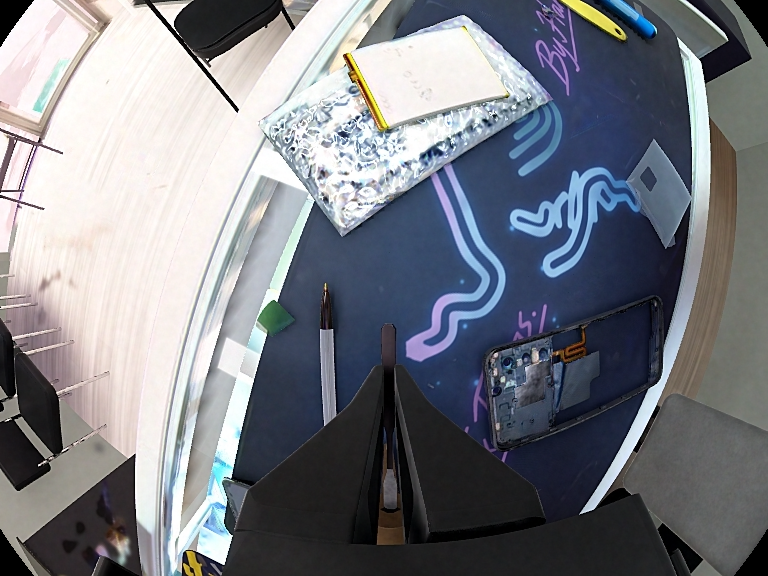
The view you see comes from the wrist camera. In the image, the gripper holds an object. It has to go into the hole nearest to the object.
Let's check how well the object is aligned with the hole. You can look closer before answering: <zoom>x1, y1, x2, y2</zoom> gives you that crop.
<zoom>340, 440, 440, 540</zoom>
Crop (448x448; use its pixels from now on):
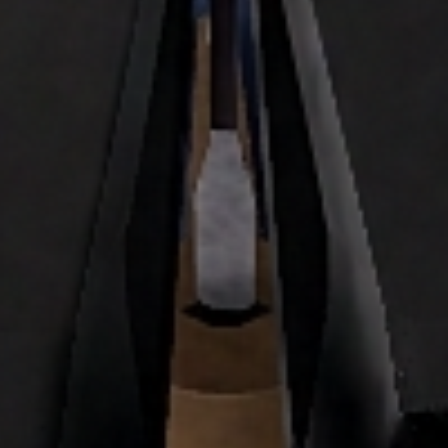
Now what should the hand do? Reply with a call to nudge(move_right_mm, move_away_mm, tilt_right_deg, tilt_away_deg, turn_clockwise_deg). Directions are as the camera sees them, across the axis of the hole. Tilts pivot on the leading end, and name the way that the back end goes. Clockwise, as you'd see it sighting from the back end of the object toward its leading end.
nudge(0.1, -0.2, 0, 1, 0)
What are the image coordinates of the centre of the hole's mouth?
(226, 310)
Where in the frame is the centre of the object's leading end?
(225, 308)
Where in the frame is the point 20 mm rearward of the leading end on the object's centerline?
(224, 168)
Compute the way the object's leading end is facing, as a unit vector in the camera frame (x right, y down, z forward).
[0.01, 1.00, 0.06]
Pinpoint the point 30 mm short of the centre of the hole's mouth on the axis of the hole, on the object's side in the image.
(227, 89)
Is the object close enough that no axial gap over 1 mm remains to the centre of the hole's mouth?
yes
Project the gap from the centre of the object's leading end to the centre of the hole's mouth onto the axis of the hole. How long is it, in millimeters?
0 mm
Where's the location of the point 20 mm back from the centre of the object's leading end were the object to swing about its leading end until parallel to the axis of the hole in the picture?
(226, 167)
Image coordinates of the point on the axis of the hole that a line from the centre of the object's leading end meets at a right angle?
(226, 309)
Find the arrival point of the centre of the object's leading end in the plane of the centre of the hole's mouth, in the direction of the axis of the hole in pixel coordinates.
(225, 309)
